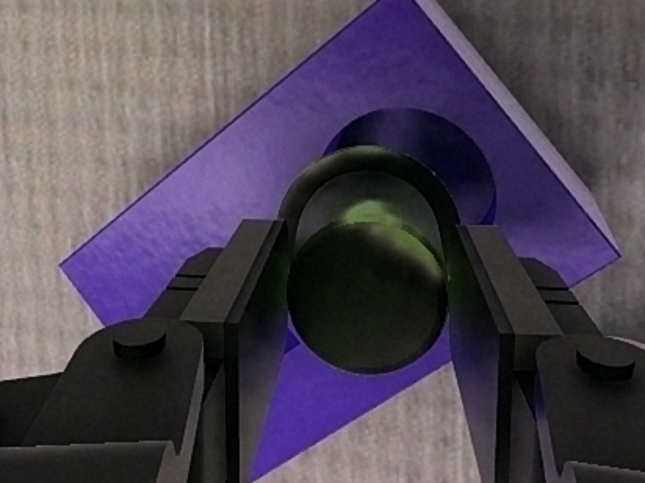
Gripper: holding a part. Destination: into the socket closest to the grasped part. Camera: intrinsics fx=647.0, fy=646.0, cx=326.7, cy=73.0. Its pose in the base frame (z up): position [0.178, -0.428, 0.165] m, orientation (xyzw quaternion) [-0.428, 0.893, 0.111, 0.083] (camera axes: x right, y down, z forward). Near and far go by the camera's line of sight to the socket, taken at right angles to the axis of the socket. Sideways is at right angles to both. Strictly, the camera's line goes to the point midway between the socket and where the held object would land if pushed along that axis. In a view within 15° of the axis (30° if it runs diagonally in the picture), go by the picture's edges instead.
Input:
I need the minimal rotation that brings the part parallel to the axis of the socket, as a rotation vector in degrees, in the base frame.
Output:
[-10, 4, 0]
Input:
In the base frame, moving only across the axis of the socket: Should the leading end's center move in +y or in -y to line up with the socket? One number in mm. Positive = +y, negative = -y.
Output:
-6.0
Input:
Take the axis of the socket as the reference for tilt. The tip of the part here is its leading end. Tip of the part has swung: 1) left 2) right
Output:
1
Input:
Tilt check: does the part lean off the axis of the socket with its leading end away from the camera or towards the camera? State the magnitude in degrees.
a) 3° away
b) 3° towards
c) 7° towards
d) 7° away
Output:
d
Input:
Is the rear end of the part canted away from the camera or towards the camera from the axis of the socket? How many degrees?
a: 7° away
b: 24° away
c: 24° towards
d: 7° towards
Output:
d
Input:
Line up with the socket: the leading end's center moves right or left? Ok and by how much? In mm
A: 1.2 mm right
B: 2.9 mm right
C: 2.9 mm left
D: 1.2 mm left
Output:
B
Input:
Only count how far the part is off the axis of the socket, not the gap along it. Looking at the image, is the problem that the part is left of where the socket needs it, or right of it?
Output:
It's left of it.
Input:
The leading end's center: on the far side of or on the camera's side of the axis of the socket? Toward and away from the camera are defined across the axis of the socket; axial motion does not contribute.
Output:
far side
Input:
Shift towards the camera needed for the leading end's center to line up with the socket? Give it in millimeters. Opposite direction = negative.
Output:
+5.3
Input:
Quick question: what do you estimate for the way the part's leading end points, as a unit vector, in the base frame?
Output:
[0.07, 0.18, -0.98]
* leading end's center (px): [367, 236]
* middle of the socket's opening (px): [402, 196]
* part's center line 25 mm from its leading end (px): [367, 290]
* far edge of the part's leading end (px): [332, 317]
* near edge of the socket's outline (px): [440, 115]
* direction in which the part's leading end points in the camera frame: [0.06, -0.07, 1.00]
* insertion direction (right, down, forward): [0.24, -0.13, 0.96]
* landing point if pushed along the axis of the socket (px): [379, 212]
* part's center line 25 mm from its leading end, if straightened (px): [336, 298]
